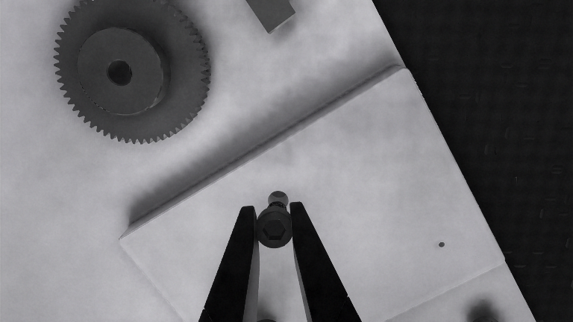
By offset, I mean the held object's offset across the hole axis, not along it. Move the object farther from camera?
Yes
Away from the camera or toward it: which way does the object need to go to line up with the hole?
away
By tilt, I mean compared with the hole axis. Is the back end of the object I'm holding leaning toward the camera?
Yes.
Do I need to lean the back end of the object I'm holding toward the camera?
No.
